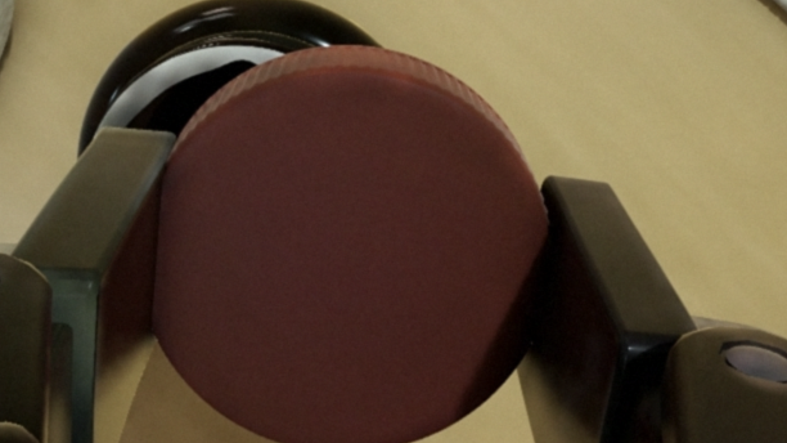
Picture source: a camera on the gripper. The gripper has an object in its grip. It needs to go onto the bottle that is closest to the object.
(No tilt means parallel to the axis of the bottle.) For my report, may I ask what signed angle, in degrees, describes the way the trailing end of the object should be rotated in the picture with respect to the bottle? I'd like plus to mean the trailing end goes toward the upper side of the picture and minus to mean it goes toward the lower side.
+9.1°

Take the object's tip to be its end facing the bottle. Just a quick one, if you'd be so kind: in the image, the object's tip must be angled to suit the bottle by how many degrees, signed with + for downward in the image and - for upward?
+9.1°

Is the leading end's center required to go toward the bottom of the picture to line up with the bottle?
No

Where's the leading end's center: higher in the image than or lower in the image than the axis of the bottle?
Lower

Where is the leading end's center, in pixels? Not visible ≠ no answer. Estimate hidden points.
(348, 235)

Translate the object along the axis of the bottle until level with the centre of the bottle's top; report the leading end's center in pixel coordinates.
(348, 223)

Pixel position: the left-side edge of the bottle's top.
(78, 204)

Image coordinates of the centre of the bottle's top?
(238, 203)
